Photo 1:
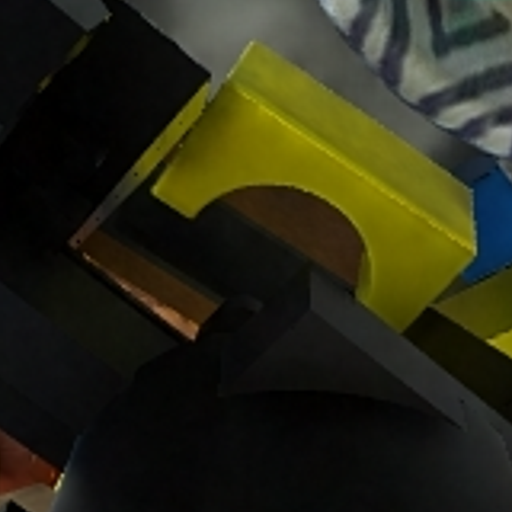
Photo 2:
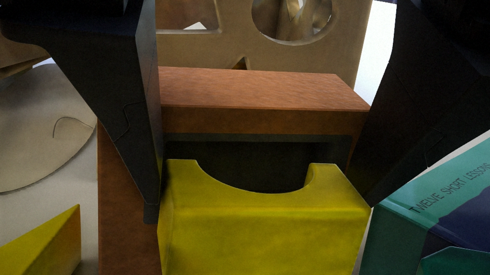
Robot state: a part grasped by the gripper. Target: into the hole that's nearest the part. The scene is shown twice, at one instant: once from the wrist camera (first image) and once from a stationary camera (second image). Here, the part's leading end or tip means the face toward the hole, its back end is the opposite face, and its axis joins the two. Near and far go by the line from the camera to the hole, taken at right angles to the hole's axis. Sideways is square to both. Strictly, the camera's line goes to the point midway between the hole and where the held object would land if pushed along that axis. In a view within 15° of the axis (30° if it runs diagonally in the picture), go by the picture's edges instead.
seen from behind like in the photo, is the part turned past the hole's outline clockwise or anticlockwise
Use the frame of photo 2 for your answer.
clockwise

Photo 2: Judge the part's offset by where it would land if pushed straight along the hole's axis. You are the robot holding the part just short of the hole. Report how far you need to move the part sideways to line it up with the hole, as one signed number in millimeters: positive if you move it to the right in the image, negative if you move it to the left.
+2.7 mm

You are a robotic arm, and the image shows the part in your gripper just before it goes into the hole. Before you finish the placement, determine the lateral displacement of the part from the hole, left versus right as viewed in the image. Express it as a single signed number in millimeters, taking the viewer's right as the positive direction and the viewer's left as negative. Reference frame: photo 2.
-2.7 mm
